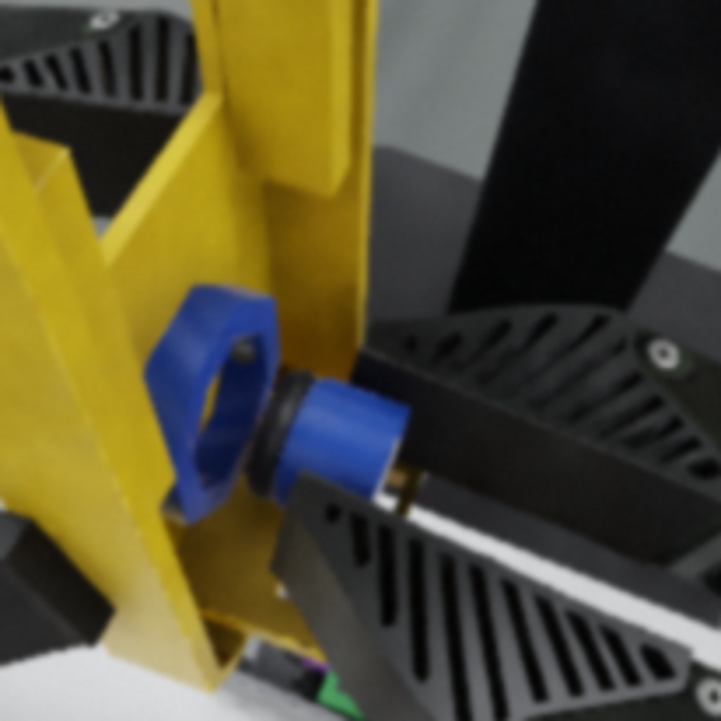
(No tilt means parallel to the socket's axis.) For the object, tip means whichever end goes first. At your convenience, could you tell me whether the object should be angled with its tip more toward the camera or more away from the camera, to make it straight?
Away

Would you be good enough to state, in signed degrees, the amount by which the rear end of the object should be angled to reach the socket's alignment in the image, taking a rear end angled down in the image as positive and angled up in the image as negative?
-2°

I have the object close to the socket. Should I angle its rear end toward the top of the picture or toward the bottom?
Top
